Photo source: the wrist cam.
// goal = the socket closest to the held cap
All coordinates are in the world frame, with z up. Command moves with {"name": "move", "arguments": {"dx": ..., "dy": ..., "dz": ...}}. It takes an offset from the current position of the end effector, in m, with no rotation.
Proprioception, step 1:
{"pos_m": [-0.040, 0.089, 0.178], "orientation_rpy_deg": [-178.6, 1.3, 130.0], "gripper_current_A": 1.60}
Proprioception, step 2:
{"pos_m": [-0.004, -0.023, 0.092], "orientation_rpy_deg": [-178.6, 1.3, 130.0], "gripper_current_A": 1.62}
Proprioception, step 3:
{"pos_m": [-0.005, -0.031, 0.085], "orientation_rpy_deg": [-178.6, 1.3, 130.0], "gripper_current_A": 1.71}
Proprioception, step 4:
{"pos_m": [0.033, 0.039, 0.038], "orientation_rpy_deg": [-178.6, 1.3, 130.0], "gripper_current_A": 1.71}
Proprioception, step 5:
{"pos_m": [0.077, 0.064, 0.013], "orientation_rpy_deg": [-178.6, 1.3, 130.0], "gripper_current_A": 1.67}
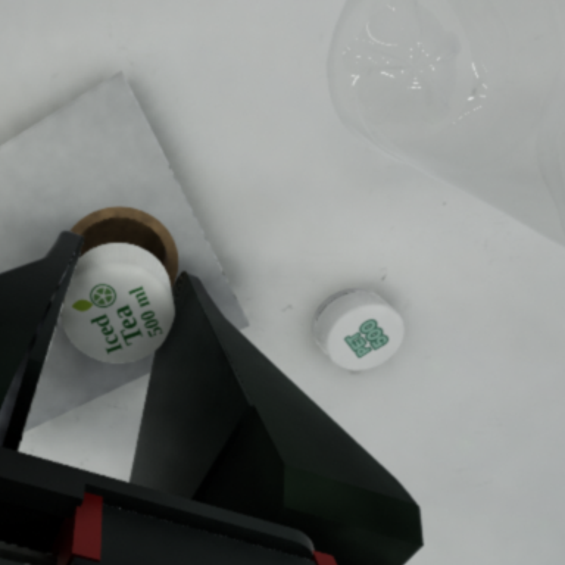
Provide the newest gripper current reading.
1.67 A

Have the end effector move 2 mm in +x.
{"name": "move", "arguments": {"dx": 0.002, "dy": 0.000, "dz": 0.000}}

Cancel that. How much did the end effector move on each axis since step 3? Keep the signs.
[0.082, 0.095, -0.072]

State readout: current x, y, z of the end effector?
[0.077, 0.064, 0.013]
